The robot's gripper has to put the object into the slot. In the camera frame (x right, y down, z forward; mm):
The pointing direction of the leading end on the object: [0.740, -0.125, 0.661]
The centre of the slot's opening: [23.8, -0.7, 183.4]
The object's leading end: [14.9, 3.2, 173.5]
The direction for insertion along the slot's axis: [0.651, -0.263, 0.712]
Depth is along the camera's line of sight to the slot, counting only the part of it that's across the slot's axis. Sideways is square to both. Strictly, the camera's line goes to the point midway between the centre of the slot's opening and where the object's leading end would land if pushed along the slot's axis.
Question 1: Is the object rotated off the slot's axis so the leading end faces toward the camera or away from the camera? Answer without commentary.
toward
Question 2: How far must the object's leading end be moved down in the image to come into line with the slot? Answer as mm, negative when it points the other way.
-0.3
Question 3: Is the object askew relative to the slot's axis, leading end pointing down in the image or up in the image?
down
